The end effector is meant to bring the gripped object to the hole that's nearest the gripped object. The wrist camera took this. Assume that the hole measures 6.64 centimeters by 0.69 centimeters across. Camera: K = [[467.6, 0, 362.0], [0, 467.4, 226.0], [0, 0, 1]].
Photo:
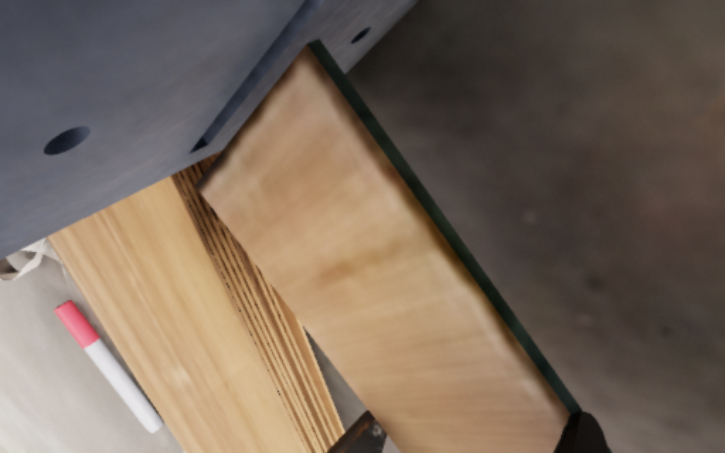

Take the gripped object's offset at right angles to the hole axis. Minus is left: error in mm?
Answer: -10.0 mm

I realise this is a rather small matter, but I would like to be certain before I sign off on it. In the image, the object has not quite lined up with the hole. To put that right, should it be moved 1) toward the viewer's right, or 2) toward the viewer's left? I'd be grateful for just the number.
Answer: 1

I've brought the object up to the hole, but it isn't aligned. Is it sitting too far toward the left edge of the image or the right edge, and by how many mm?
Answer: The left edge, 10.0 mm
